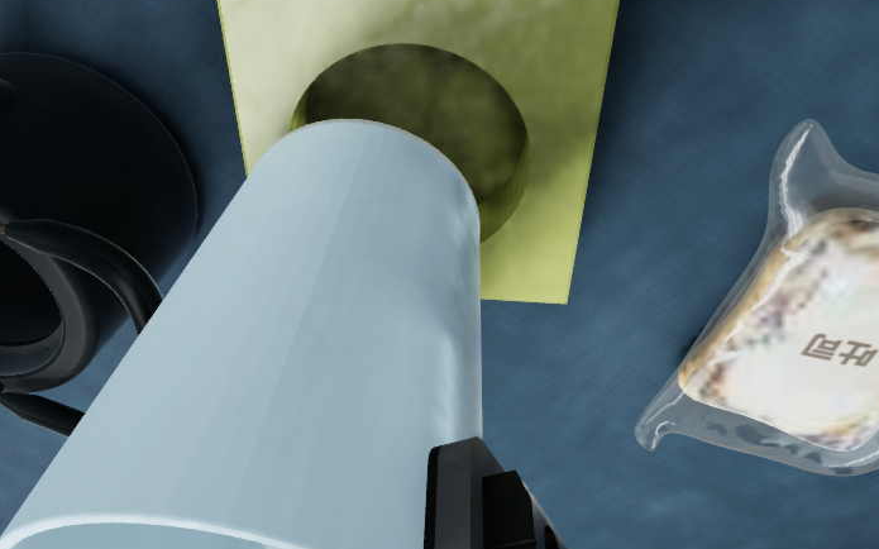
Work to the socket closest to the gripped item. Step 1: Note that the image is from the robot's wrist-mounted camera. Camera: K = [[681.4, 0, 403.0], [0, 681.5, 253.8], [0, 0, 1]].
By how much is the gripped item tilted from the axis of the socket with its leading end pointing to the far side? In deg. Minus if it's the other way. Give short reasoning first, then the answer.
If it were straight, the gripped item would be seen about 35° from end-on
It's seen about 40° from end-on
Its tail end leans 40 - 35 = 5° to the far side, so its leading end points to the near side
Answer: -5
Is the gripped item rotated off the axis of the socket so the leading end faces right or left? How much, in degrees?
right, 1 degree
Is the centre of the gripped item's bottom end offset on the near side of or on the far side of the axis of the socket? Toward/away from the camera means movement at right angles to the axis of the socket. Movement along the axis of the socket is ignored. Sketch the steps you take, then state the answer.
Leading end at [362, 220], socket at [407, 163]
Gap along the axis ≈ 14.5 mm
Pushed straight in, it lands at [370, 192]
Its miss has a component of 37.1 px to the far side
Scale that way ≈ 3.08 px/mm
Offset = 37.1 / 3.08 = 12.0 mm
Answer: far side
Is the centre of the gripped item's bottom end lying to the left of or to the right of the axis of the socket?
left
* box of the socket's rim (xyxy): [287, 43, 529, 260]
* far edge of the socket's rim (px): [382, 257]
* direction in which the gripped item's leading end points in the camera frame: [0.14, -0.66, 0.74]
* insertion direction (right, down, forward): [0.11, -0.59, 0.80]
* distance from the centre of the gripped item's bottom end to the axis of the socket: 14.5 mm
